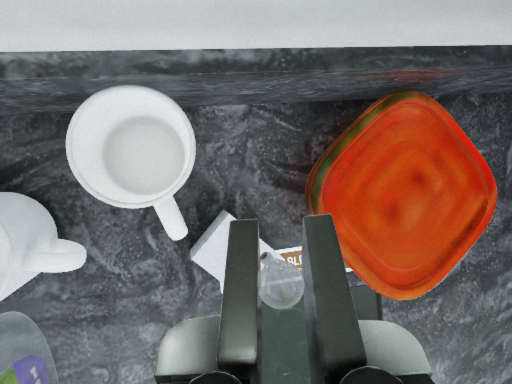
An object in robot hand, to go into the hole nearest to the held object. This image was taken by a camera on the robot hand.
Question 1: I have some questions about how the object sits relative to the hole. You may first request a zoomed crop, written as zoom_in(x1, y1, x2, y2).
zoom_in(230, 200, 330, 300)
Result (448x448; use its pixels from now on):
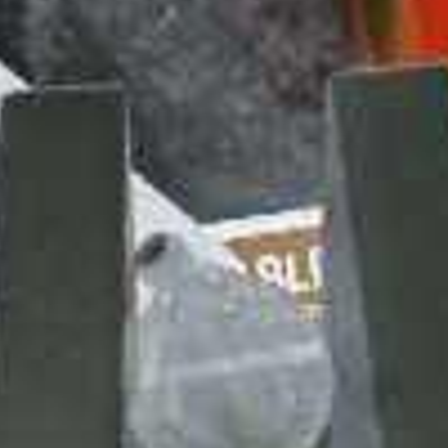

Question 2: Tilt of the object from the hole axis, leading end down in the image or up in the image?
Down

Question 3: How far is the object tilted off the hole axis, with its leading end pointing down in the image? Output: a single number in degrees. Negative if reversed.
+12

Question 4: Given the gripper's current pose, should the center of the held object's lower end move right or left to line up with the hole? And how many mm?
0 mm

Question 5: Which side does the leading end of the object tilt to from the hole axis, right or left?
Right

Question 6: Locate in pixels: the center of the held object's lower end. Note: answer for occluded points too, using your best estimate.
[189, 286]

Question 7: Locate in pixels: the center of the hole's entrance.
[163, 261]

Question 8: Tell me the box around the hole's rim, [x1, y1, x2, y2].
[134, 231, 192, 291]

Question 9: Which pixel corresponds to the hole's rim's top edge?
[163, 231]

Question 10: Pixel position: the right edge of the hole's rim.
[192, 260]

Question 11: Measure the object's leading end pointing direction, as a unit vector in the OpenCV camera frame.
[0.04, 0.18, 0.98]

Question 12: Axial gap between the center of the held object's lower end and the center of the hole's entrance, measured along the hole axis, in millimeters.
Hard to tell at this size: probably 8 to 39 mm. A closer look would help.

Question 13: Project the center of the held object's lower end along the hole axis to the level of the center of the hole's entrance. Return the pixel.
[162, 262]
